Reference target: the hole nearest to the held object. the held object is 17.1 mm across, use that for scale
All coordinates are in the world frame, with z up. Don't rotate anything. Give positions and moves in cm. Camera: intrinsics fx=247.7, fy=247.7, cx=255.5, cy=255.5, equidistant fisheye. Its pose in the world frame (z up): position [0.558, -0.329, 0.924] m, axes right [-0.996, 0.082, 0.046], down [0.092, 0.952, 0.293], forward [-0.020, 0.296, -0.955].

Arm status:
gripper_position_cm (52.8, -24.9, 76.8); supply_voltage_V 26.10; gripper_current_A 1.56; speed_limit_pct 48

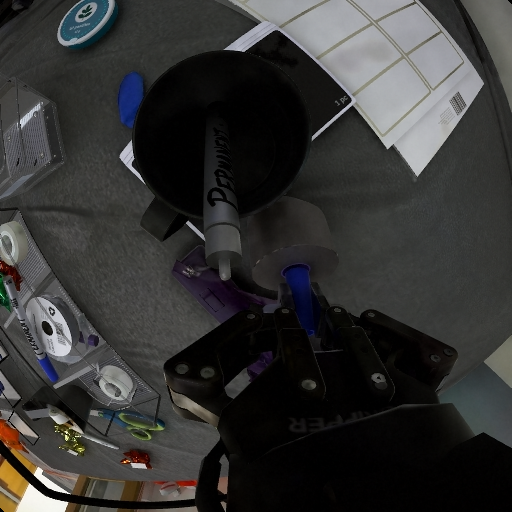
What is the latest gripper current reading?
1.56 A

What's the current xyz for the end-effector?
(52.8, -24.9, 76.8)
